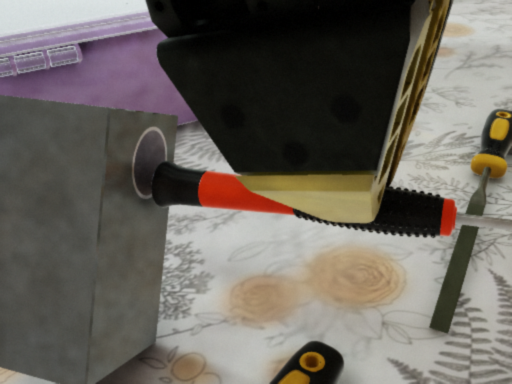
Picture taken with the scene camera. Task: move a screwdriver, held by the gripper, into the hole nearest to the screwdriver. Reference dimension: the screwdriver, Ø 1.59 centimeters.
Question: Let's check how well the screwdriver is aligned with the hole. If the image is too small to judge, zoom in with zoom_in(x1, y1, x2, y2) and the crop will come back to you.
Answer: zoom_in(90, 90, 270, 270)
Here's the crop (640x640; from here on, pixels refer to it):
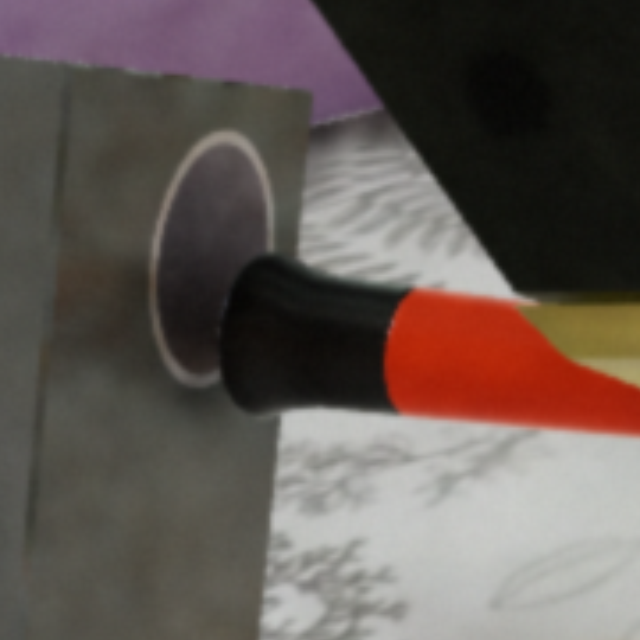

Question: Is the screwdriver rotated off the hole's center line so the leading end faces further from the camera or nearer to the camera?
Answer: further

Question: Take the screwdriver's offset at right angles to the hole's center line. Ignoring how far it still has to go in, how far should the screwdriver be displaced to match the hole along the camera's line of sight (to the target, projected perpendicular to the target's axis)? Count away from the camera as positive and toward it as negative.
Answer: -6 mm

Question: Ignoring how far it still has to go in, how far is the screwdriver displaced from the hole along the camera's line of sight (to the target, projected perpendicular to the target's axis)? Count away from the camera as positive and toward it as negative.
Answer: +6 mm
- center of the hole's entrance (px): (215, 259)
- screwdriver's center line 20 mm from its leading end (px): (443, 355)
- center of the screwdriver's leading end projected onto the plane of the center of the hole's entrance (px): (233, 329)
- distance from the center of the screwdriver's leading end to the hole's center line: 8 mm
